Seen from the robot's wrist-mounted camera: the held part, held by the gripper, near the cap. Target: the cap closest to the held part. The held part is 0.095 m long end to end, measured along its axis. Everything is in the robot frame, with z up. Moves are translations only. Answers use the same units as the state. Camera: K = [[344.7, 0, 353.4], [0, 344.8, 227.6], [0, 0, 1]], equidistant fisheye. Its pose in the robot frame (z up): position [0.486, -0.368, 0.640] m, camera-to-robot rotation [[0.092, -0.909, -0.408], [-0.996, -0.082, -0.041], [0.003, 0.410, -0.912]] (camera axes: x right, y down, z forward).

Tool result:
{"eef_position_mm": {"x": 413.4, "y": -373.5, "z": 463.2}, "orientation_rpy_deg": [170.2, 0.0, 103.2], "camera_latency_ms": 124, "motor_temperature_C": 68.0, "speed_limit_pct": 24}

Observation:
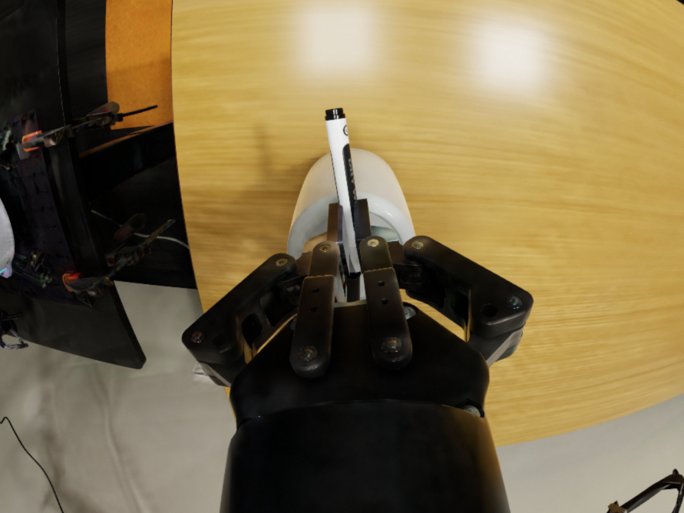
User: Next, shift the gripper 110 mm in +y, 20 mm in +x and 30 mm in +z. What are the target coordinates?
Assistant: {"x": 433.4, "y": -263.5, "z": 493.2}
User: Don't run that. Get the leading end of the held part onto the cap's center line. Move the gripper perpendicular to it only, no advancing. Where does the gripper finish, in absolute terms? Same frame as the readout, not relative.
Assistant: {"x": 412.9, "y": -369.2, "z": 455.9}
